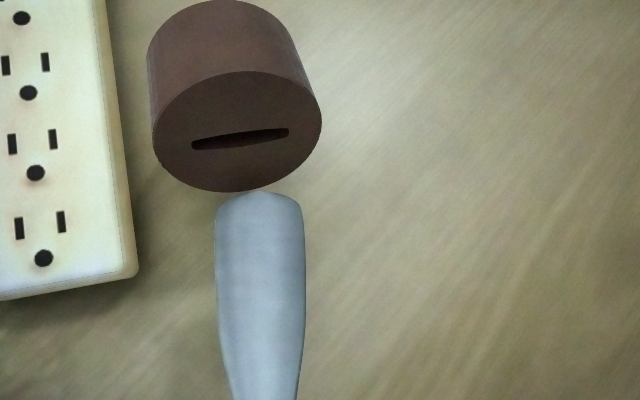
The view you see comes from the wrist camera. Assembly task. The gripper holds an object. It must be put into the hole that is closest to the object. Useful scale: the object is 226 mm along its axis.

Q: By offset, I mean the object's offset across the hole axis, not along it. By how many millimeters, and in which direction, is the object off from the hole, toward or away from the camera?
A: 10.6 mm away from the camera
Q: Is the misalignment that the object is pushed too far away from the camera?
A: Yes
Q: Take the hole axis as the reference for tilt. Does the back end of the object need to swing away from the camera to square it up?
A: Yes
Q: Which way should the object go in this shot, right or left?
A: It should go left.
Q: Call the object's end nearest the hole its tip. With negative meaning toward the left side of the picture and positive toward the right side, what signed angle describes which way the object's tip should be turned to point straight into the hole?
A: -10.3°
